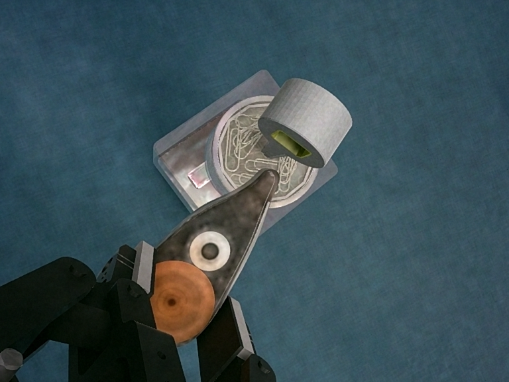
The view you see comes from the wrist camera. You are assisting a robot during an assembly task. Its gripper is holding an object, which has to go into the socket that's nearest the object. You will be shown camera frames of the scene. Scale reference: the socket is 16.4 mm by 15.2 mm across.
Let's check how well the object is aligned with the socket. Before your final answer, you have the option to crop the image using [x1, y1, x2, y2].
[140, 70, 340, 270]
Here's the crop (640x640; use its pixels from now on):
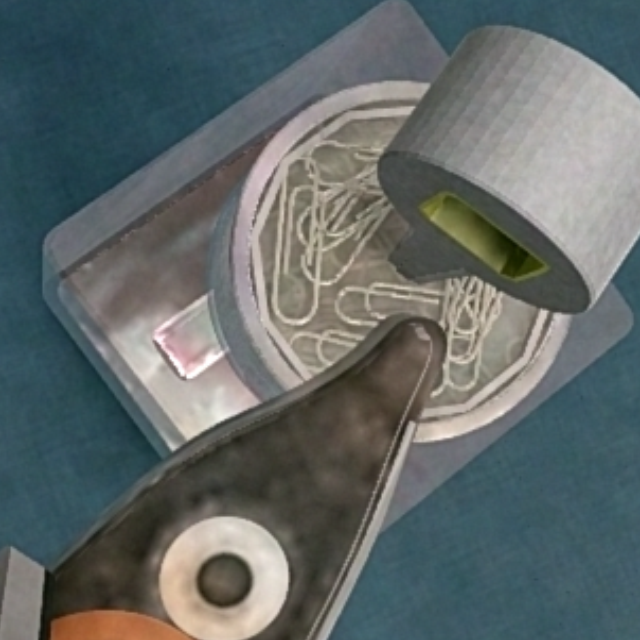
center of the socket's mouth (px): (481, 238)
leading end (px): (430, 319)
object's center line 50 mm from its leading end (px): (198, 614)
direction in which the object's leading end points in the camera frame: [0.62, -0.78, 0.03]
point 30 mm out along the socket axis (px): (359, 415)
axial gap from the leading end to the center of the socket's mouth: 14 mm
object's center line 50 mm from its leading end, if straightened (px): (215, 633)
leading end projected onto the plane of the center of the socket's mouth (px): (487, 236)
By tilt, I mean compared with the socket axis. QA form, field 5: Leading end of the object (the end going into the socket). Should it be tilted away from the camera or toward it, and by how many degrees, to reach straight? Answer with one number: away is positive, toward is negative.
8°
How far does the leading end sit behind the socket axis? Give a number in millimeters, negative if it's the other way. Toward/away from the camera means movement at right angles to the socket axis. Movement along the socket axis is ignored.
-2
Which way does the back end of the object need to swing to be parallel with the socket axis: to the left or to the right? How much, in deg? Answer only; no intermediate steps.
right, 4°
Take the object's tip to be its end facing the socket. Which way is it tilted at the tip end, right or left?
right
